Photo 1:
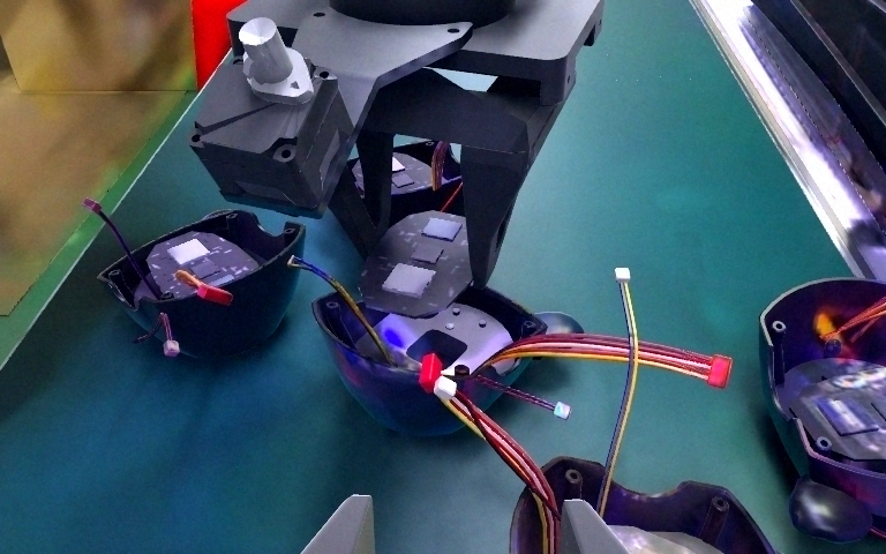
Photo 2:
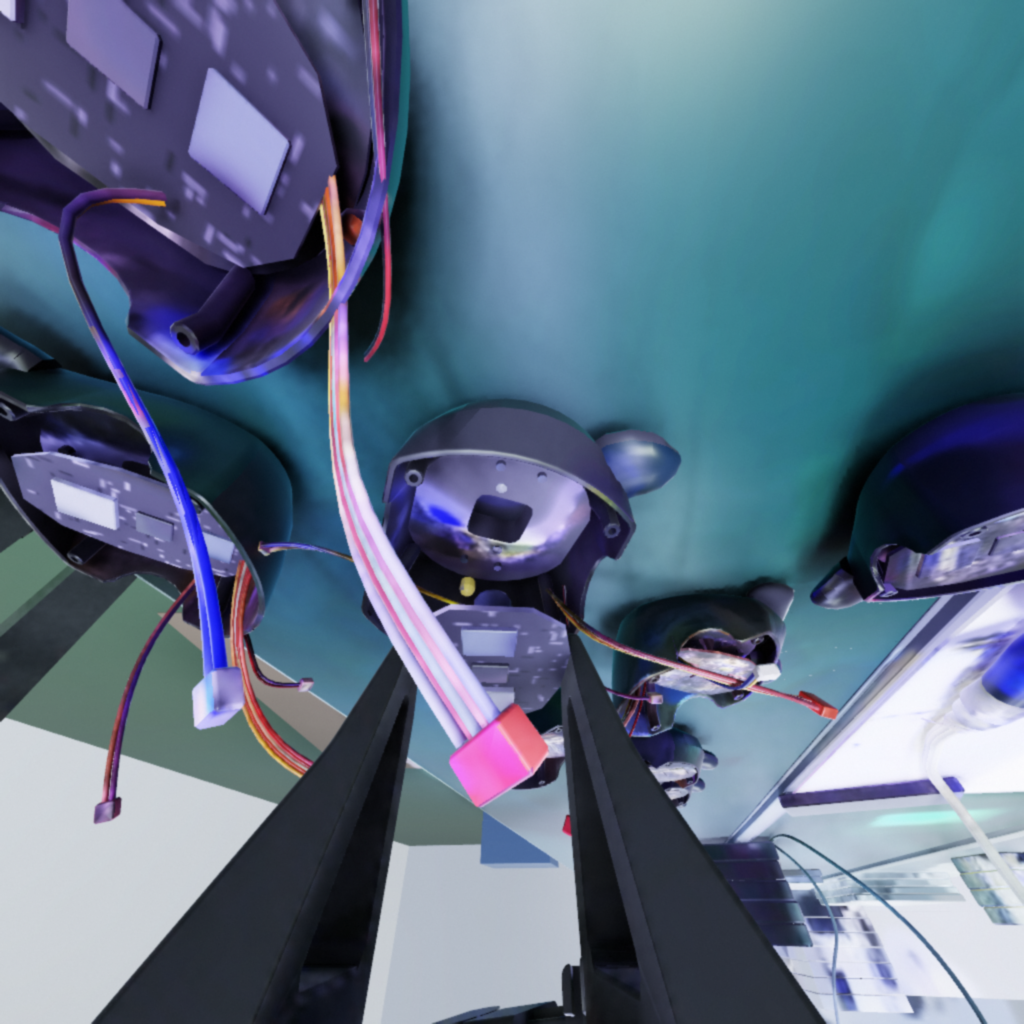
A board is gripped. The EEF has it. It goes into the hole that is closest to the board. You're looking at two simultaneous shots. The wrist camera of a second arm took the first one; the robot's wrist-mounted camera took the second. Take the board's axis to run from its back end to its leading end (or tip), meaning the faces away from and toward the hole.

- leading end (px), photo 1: [425, 310]
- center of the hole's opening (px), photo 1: [436, 349]
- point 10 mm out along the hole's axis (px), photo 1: [436, 331]
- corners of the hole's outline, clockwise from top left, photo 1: [401, 353], [431, 326], [471, 345], [442, 374]
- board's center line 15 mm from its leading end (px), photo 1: [424, 280]
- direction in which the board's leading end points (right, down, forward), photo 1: [0.00, 0.79, 0.61]
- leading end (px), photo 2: [492, 598]
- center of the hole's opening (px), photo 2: [499, 520]
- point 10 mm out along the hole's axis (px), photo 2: [498, 540]
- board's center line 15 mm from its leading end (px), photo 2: [491, 641]
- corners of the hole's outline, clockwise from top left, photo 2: [479, 491], [536, 507], [516, 545], [464, 532]
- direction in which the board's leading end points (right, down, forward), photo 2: [0.00, -0.68, 0.74]
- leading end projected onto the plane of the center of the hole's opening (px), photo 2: [496, 537]
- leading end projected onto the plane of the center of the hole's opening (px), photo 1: [427, 363]
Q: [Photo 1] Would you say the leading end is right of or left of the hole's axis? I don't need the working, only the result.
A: left
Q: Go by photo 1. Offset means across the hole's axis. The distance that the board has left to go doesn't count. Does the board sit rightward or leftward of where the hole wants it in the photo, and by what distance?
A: Leftward, 4 mm
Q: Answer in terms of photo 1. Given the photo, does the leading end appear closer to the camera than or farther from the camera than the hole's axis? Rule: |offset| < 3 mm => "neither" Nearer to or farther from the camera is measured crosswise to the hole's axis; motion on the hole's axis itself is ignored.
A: closer
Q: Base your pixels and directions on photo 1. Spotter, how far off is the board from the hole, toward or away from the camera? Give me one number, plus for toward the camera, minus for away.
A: +8 mm
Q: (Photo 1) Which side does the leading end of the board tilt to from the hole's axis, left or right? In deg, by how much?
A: 1 degree left
